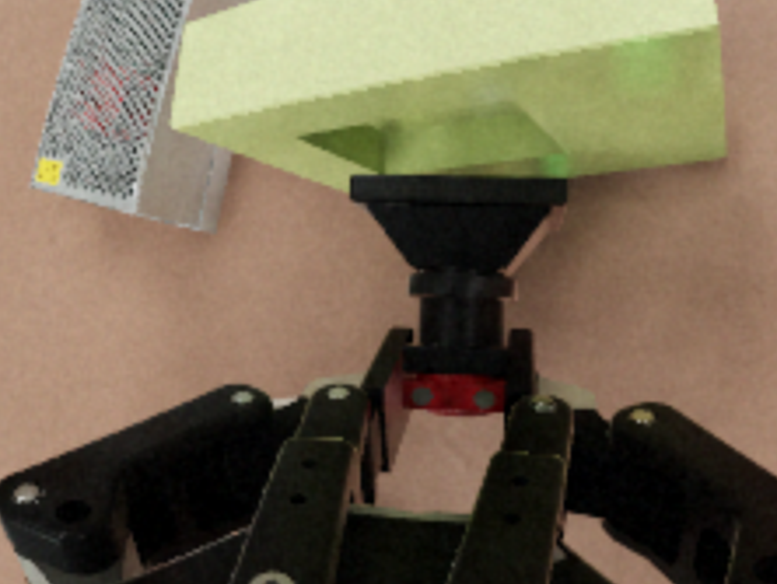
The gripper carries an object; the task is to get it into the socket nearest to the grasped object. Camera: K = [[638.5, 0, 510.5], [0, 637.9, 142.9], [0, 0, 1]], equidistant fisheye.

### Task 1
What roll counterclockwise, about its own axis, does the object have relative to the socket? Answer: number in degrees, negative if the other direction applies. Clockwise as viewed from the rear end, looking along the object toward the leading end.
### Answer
-17.5
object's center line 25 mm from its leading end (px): (461, 288)
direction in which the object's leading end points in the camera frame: [0.02, -0.96, 0.29]
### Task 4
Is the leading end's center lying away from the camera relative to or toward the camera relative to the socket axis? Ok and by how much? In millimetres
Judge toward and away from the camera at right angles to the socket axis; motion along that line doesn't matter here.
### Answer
Hard to tell from this view: probably between 0.0 mm and 14.0 mm away. A closer look or another angle would help.
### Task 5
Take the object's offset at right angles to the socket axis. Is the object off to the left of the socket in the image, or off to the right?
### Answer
It's off to the right.
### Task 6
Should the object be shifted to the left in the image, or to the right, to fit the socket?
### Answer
It should be shifted to the left.
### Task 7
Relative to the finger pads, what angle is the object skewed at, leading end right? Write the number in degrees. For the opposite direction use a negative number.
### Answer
-0.3
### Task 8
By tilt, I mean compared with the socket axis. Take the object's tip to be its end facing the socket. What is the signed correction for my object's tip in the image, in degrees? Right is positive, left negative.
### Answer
-3.4°
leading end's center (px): (465, 192)
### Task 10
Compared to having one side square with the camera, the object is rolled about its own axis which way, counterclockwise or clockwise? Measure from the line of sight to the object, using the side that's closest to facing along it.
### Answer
counterclockwise
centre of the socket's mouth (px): (436, 145)
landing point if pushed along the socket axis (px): (464, 155)
